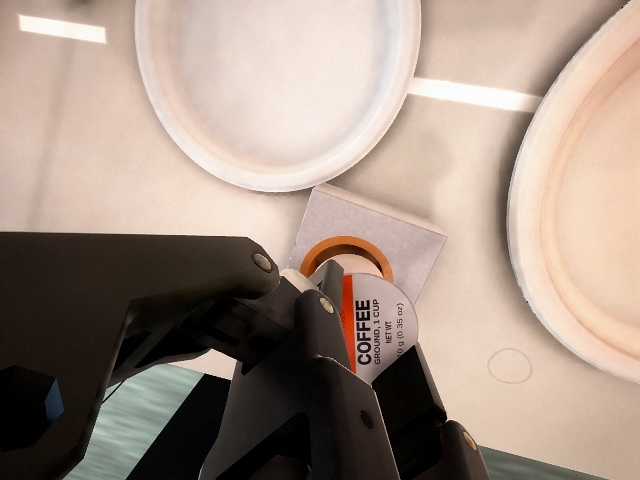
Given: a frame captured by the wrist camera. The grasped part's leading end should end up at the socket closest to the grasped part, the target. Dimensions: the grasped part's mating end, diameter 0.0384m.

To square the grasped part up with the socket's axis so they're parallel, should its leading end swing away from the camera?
No

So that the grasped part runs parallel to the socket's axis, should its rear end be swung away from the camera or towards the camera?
Away

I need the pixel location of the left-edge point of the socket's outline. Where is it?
(307, 274)

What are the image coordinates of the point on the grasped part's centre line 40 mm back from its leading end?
(354, 326)

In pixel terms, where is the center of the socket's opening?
(345, 281)

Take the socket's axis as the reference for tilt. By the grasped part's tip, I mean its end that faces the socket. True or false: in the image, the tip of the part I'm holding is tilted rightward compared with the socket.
False

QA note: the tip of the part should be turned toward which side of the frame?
Right

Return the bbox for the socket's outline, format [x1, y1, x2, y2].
[307, 244, 384, 316]

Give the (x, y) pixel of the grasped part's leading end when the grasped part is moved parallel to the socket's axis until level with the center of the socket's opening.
(348, 281)

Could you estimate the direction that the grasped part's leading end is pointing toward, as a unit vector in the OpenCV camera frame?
[0.02, -0.19, 0.98]

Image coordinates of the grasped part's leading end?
(346, 289)

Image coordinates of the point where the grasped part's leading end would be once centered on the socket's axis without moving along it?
(343, 289)

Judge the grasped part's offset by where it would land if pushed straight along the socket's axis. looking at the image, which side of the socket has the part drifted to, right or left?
right

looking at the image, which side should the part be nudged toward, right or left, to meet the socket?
left
